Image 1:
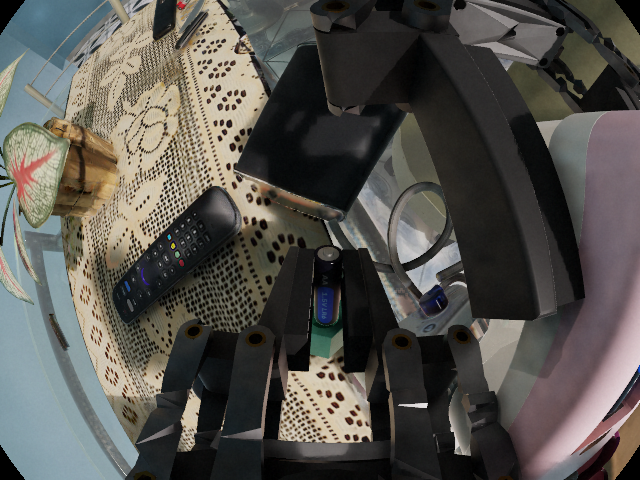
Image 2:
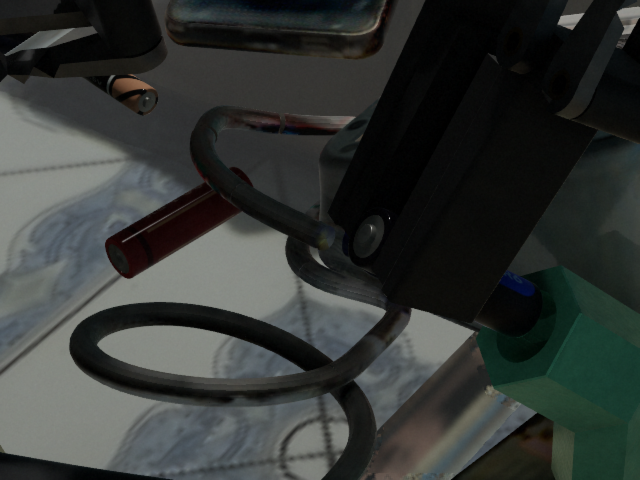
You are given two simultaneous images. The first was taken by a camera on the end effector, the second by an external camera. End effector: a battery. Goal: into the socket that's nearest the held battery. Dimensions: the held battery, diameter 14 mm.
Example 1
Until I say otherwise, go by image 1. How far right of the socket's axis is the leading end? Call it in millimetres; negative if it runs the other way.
1.6
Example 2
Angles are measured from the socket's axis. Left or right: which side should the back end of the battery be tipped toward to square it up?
Right
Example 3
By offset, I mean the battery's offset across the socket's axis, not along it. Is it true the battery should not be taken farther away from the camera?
No
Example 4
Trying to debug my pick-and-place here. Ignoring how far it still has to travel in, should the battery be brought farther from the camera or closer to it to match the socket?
Farther
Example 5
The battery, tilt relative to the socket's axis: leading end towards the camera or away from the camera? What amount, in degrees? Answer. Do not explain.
Towards, 3.4°
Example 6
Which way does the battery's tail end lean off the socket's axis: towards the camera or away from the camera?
Away
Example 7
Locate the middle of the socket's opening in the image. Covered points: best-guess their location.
[323, 315]
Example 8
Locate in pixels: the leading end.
[326, 316]
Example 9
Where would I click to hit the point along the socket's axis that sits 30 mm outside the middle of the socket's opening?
[325, 284]
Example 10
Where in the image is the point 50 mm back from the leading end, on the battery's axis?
[328, 251]
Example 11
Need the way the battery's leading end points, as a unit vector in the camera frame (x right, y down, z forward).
[0.00, 0.80, 0.61]
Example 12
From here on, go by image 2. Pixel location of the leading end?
[522, 310]
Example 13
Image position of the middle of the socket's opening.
[526, 325]
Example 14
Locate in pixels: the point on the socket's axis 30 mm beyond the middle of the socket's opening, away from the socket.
[437, 274]
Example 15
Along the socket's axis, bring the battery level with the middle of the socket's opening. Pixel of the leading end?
[529, 315]
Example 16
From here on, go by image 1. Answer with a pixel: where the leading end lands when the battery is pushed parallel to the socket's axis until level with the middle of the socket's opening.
[326, 318]
